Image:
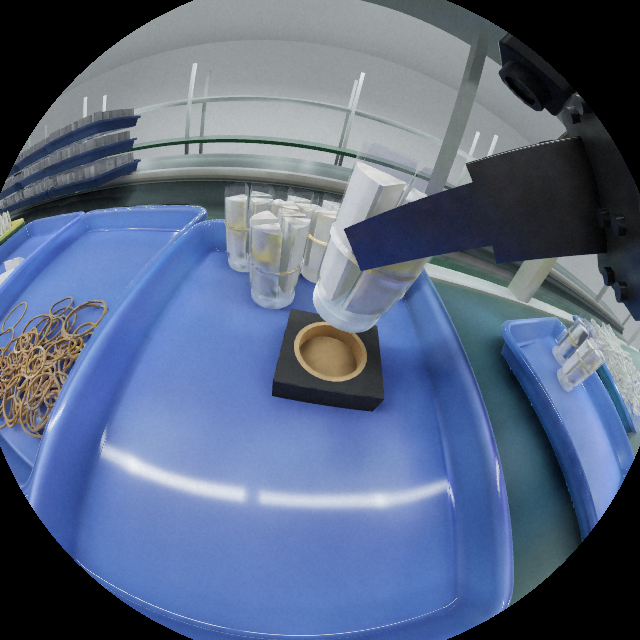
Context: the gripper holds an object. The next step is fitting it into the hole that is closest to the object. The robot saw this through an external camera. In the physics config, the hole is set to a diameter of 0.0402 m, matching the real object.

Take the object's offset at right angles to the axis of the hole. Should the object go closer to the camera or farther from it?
Closer
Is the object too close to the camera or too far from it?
Too far
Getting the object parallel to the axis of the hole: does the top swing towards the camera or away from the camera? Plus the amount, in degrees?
away, 6°
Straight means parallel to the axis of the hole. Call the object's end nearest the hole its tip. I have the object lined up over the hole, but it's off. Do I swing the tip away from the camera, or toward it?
Toward the camera.
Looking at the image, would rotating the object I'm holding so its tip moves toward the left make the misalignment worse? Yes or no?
Yes
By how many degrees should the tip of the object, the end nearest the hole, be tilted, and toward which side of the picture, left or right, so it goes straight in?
7° to the right
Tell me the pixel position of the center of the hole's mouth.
(331, 348)
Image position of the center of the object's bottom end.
(345, 304)
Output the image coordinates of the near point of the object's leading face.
(336, 330)
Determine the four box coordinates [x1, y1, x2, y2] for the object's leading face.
[312, 280, 376, 333]
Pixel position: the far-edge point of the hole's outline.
(339, 327)
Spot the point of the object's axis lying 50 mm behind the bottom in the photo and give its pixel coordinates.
(388, 226)
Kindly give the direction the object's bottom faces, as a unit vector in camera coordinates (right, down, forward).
[-0.27, 0.58, 0.77]
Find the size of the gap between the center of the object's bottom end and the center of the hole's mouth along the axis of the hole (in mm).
33.1 mm
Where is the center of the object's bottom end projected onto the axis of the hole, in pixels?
(345, 309)
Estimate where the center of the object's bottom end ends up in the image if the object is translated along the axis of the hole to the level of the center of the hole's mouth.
(331, 344)
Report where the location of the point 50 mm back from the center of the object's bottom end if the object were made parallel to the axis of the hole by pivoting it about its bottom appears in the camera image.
(375, 216)
